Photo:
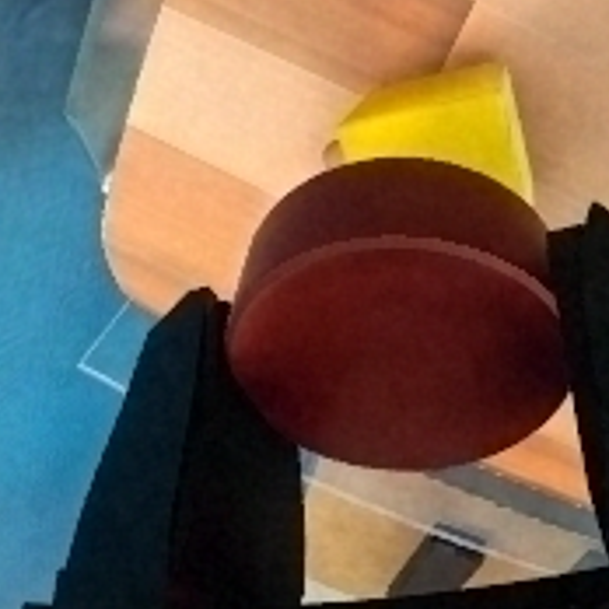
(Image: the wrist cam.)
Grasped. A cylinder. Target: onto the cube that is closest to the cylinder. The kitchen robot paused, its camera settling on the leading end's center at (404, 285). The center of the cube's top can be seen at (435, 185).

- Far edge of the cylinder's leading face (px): (367, 380)
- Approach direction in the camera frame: [0.08, -0.42, 0.91]
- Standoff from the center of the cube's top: 33 mm
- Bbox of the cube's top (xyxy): [333, 88, 534, 271]

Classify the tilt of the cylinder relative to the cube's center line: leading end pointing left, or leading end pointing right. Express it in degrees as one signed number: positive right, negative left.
-11

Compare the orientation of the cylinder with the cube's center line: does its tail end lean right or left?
Right
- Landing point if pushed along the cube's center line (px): (434, 195)

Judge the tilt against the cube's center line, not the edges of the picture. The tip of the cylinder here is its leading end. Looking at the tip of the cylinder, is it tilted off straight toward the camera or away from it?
Toward
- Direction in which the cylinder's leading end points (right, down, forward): [-0.03, -0.64, 0.77]
